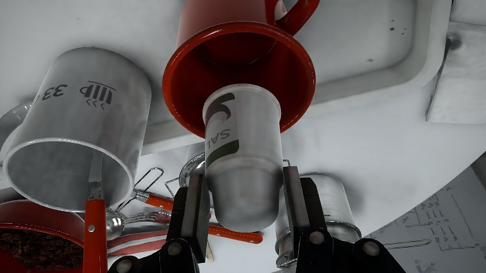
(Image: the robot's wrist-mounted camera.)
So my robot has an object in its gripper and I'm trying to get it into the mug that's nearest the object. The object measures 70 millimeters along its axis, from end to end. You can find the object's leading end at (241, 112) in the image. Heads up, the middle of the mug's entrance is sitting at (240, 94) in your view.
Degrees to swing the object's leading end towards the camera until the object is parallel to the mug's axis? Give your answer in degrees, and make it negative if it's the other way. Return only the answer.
-2

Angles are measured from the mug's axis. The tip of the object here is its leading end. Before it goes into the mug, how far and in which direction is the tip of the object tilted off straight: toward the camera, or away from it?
2° toward the camera

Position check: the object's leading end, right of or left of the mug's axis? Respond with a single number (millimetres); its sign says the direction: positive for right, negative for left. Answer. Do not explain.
0.0

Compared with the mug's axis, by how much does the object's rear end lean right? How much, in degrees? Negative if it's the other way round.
-2

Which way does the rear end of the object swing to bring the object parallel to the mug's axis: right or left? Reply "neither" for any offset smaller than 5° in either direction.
neither

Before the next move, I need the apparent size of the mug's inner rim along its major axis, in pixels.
138

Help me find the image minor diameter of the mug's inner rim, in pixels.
109

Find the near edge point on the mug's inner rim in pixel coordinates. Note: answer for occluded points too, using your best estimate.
(234, 32)

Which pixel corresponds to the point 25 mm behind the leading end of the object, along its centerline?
(243, 145)

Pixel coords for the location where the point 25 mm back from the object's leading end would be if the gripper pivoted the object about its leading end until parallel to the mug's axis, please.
(244, 144)

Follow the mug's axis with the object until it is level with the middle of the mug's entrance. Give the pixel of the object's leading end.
(240, 99)

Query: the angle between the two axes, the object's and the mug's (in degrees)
3
